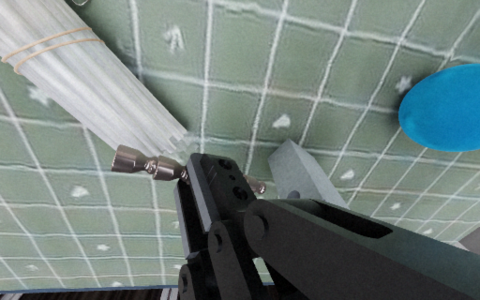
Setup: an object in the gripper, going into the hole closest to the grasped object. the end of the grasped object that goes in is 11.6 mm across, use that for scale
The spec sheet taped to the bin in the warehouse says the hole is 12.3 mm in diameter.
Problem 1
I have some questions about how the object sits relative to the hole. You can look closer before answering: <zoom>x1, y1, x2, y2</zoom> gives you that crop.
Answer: <zoom>220, 140, 320, 240</zoom>
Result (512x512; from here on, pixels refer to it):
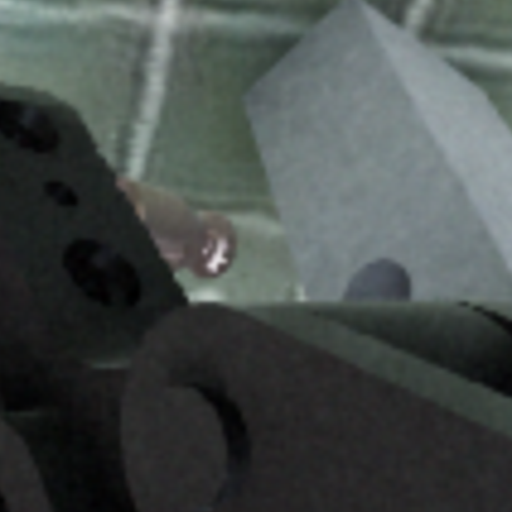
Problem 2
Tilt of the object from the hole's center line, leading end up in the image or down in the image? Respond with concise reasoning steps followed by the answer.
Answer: Leading end at (217, 246)
10 mm back along its center line: (151, 232)
If it were straight, that would be at (155, 212)
The difference has a component of 19.4 px down in the image
At about 8.43 px/mm, that's 19.4 / 8.43 = 2.3 mm
Its tail end leans asin(2.3 / 10) = 13° that way, so its leading end points up in the image
Answer: Up
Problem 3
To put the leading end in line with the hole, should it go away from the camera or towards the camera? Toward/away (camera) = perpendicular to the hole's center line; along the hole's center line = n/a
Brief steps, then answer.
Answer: Leading end at (217, 246), hole at (375, 300)
Gap along the axis ≈ 28.6 mm
Pushed straight in, it lands at (373, 331)
Its miss has a component of 12.2 px towards the camera
Scale that way ≈ 5.48 px/mm
Offset = 12.2 / 5.48 = 2.2 mm
Answer: Away
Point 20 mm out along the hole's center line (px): (271, 241)
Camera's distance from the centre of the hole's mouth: 13.5 cm
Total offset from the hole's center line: 4.4 mm
